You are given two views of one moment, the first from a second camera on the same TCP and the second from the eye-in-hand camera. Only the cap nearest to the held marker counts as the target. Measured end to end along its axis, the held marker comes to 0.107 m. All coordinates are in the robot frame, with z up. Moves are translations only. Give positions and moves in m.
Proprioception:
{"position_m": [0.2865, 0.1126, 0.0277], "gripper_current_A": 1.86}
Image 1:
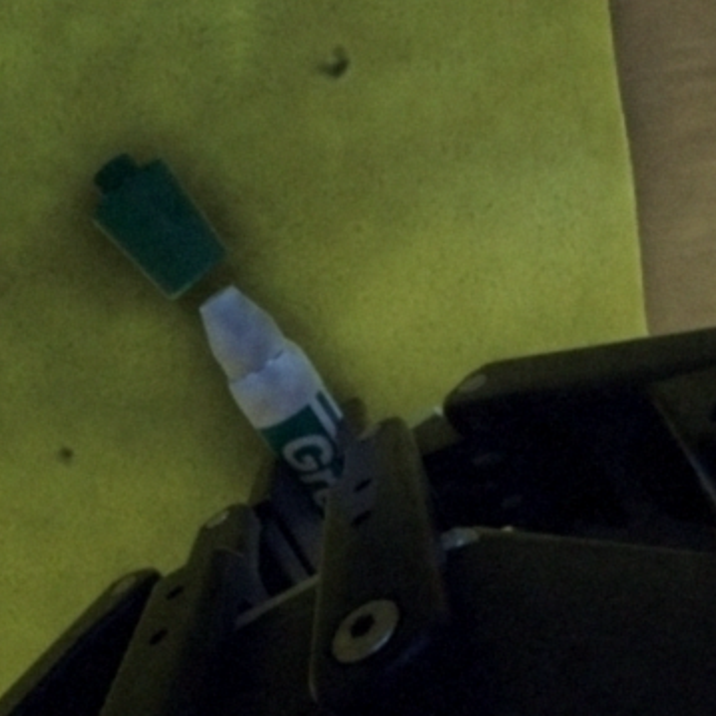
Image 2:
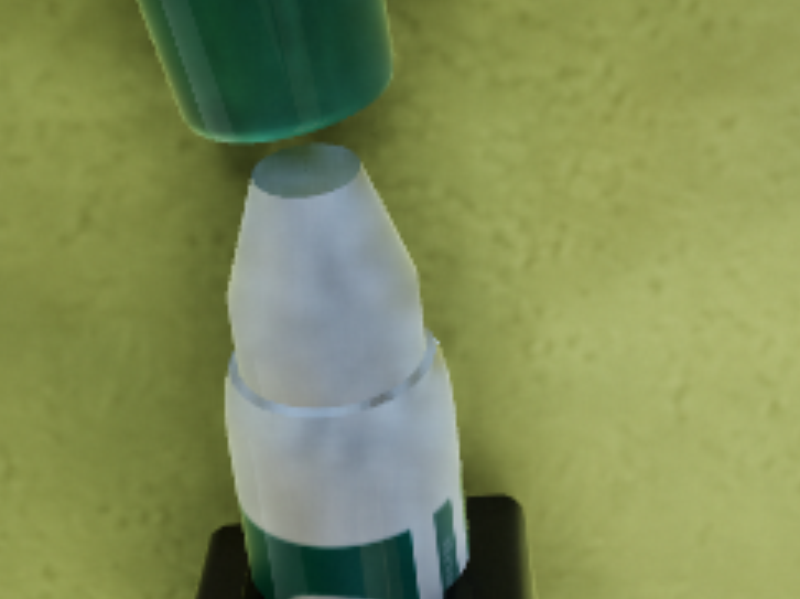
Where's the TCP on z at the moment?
0.0277 m
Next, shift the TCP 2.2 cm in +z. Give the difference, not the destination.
[0.0000, 0.0000, 0.0220]
